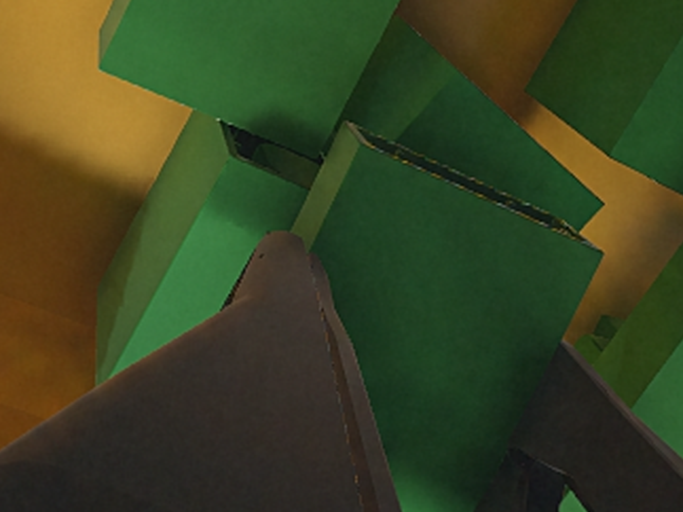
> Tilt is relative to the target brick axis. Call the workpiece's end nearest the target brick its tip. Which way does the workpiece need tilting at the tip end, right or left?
Left
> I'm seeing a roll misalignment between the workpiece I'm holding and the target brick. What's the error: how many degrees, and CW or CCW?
2° CCW
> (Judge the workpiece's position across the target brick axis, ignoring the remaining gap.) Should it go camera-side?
No.
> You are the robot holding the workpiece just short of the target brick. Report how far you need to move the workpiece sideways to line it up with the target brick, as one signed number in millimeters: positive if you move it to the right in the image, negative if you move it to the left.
-15.4 mm
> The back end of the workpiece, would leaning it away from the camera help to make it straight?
Yes
